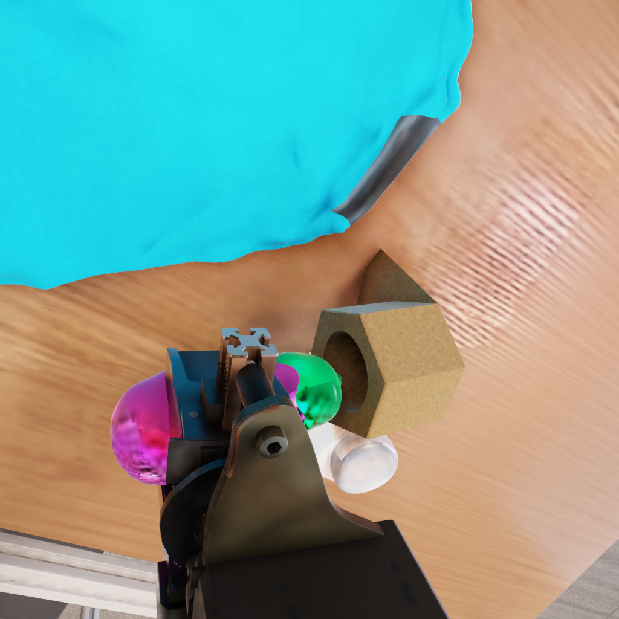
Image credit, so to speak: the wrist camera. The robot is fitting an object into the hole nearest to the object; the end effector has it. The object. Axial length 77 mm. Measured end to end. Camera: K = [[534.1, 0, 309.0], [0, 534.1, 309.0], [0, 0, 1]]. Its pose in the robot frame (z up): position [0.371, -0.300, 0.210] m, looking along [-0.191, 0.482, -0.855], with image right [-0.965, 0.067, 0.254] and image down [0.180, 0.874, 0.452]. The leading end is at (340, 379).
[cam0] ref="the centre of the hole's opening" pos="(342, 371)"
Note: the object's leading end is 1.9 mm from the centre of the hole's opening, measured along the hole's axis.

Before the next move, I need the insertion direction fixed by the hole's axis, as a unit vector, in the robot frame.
[-0.95, 0.21, -0.25]
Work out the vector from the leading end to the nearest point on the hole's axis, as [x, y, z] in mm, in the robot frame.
[0.1, -1.6, -1.7]
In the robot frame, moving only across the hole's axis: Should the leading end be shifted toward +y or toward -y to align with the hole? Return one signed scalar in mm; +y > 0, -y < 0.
-2
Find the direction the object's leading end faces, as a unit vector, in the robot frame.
[-0.94, 0.15, -0.30]
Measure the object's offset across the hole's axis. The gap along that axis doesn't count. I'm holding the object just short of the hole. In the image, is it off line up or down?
down
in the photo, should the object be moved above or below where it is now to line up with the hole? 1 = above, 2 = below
1
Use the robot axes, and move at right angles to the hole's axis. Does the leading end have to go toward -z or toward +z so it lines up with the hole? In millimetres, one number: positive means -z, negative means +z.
2
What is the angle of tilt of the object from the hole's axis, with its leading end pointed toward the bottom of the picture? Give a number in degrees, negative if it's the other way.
-4.2
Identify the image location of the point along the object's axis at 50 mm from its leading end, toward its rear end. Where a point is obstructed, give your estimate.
(204, 418)
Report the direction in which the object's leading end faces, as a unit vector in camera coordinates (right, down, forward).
[0.84, -0.17, 0.51]
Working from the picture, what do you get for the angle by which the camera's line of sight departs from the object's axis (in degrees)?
58.1°
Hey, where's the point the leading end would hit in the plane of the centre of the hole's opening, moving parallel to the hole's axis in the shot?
(344, 378)
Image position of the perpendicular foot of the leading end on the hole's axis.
(338, 372)
